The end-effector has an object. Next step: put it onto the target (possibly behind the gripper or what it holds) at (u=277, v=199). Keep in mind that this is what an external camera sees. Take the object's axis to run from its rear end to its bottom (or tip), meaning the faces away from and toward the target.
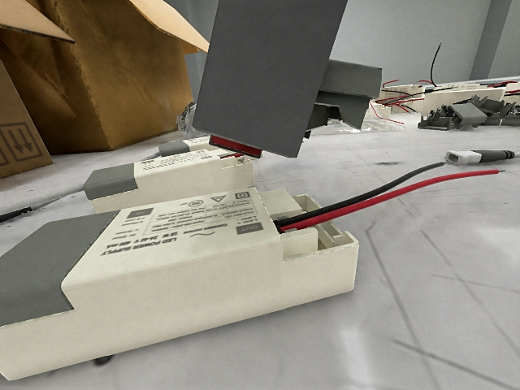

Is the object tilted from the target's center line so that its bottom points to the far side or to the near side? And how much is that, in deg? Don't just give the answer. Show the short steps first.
If it were straight, the object would be seen about 80° from end-on
It's seen about 97° from end-on
Its rear end leans 97 - 80 = 17° to the far side, so its bottom points to the near side
Answer: Near side, 17°
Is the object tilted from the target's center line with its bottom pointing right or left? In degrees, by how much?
Left, 7°
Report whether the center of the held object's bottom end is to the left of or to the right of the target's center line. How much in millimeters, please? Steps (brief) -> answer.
Bottom at [300, 134], target at [277, 199]
Gap along the axis ≈ 23.1 mm
Pushed straight on, it lands at [301, 194]
Its miss has a component of 24.3 px right
Scale that way ≈ 2.58 px/mm
Offset = 24.3 / 2.58 = 9.4 mm
Answer: Right, 9.4 mm
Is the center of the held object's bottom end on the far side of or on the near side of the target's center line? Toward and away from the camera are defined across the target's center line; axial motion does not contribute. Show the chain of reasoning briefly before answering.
Bottom at [300, 134], target at [277, 199]
Gap along the axis ≈ 23.1 mm
Pushed straight on, it lands at [301, 194]
Its miss has a component of 4.5 px to the far side
Scale that way ≈ 1.11 px/mm
Offset = 4.5 / 1.11 = 4.1 mm
Answer: Far side
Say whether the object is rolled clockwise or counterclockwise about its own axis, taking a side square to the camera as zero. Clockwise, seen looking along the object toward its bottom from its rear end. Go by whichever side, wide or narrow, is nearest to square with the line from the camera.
Counterclockwise
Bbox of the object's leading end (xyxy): [259, 124, 360, 140]
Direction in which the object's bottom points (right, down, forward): [-0.06, 0.98, 0.17]
